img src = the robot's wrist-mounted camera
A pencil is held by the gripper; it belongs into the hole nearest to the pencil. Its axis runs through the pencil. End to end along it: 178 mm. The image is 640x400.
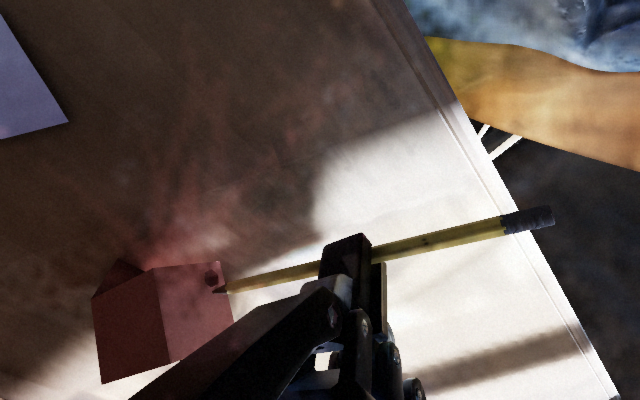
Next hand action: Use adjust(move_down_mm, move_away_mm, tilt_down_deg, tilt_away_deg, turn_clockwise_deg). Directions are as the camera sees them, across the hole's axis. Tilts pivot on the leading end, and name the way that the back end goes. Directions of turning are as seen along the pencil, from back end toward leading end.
adjust(-8.1, 4.4, -6, 7, 0)
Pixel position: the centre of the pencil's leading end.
[213, 292]
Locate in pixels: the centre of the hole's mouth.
[211, 278]
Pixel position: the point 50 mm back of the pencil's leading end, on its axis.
[272, 278]
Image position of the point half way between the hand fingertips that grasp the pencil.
[354, 254]
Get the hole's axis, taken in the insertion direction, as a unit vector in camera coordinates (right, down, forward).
[-0.82, 0.40, 0.40]
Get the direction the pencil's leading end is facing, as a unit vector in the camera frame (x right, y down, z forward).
[-0.81, 0.29, 0.51]
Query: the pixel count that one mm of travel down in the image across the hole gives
1.6
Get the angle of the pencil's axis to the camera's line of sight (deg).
38°
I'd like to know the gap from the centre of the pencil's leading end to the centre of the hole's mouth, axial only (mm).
1.6 mm
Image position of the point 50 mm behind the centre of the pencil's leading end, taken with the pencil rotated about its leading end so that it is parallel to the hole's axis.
[275, 266]
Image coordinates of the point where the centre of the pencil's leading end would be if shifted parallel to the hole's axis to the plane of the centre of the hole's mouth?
[211, 292]
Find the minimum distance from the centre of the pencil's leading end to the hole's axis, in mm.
9.3 mm
